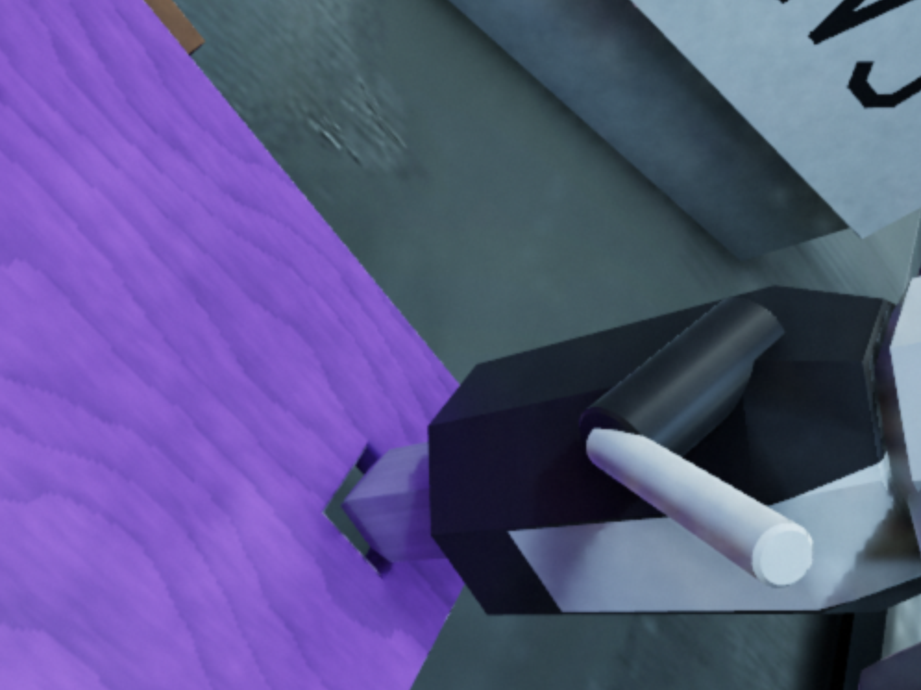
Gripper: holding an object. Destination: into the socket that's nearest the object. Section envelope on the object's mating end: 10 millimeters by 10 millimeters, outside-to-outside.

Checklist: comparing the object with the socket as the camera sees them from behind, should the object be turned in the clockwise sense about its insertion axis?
No

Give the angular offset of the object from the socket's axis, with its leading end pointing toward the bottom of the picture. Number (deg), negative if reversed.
0

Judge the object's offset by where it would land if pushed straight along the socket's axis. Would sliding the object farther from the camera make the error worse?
No

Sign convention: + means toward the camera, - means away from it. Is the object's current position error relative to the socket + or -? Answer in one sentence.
The error is +.

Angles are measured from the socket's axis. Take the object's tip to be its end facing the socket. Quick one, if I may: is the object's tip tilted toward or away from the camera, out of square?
Toward

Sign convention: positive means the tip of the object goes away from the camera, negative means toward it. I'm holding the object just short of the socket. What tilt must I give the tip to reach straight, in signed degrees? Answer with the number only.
2

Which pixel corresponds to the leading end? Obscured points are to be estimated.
(369, 507)

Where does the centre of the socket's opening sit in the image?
(375, 508)

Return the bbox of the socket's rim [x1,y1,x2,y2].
[324, 443, 423, 574]

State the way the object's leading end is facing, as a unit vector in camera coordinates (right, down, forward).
[-0.66, 0.22, 0.72]

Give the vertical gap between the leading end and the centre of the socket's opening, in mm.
1.1 mm

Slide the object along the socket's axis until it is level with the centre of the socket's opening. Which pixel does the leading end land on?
(364, 508)
